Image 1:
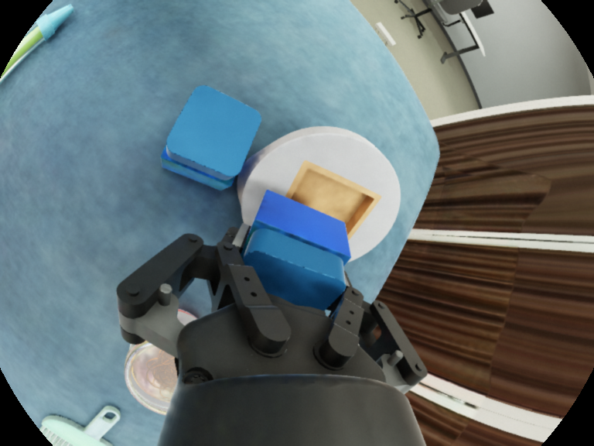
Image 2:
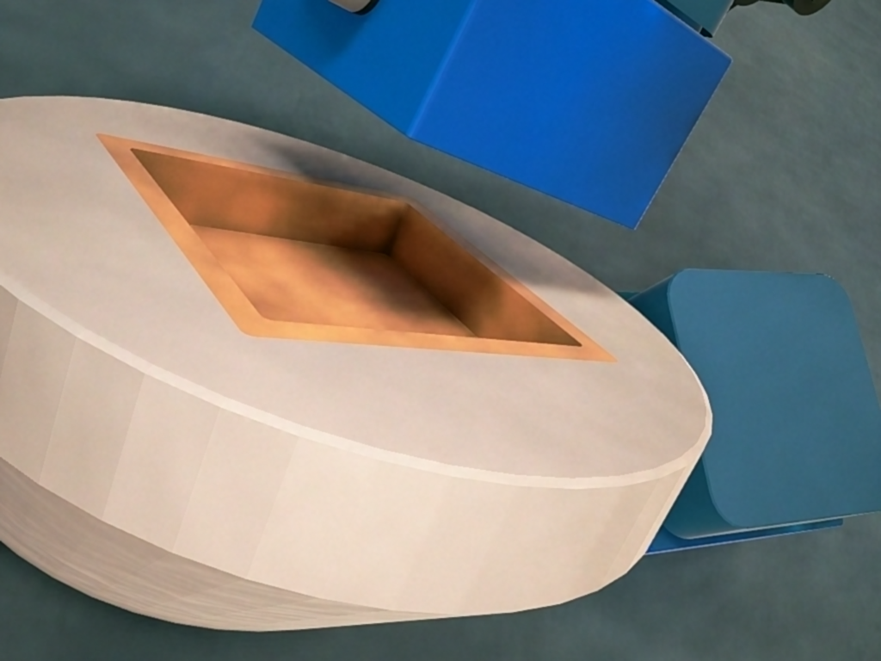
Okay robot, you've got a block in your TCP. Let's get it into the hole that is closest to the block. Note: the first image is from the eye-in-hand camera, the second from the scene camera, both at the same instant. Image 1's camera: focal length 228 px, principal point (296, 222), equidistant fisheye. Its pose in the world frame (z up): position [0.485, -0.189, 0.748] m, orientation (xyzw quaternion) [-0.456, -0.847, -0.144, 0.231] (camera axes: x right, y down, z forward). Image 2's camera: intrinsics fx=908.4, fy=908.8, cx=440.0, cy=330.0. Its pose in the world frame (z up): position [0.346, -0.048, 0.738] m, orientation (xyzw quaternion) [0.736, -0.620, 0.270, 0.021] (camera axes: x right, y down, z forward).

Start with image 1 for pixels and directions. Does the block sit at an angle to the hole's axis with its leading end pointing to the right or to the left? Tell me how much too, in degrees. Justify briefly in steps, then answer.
Leading end at (290, 237)
50 mm back along its center line: (283, 287)
If it were straight, that would be at (291, 290)
The difference has a component of 7.7 px to the left
At about 1.62 px/mm, that's 7.7 / 1.62 = 4.8 mm
Its rear end leans asin(4.8 / 50) = 6° that way, so its leading end points to the right
=> right, 6°
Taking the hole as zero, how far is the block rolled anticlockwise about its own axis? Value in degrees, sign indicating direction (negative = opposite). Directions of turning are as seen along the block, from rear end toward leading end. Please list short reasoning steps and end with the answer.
Across its leading end, its midline runs from (252, 222) to (325, 251)
Matched to the hole, that would run from (252, 221) to (325, 251)
So it's rolled about 1° anticlockwise
=> 1
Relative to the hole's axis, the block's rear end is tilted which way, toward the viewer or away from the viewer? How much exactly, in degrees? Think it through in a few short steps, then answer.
Leading end at (290, 237)
50 mm back along its center line: (283, 287)
If it were straight, that would be at (291, 290)
The difference has a component of 3.1 px toward the viewer
At about 0.96 px/mm, that's 3.1 / 0.96 = 3.2 mm
Its rear end leans asin(3.2 / 50) = 4° that way, so its leading end points away from the viewer
=> toward, 4°
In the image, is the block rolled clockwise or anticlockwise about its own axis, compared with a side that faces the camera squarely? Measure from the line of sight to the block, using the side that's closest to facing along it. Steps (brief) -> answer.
Across its leading end, its midline runs from (252, 222) to (325, 251)
Square to the camera, that would run from (250, 231) to (329, 242)
So it's rolled about 17° clockwise
=> clockwise
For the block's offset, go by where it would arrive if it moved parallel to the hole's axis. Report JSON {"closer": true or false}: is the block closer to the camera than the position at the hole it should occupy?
{"closer": false}
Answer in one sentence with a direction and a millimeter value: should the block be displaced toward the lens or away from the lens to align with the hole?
It should be displaced 2.6 mm toward the lens.
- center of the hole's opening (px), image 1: (324, 214)
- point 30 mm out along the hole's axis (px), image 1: (329, 238)
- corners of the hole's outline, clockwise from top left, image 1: (307, 167), (374, 198), (336, 249), (274, 229)
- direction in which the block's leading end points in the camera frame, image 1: [0.06, -0.57, 0.82]
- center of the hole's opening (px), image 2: (354, 245)
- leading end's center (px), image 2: (443, 128)
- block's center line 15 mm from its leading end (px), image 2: (477, 59)
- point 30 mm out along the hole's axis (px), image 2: (413, 85)
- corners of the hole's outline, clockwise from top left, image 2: (128, 147), (407, 202), (585, 347), (264, 319)
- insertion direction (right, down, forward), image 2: [-0.36, 0.86, 0.35]
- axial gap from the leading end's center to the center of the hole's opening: 20.7 mm
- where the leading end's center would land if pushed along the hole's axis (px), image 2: (406, 222)
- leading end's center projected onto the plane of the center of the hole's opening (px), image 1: (289, 221)
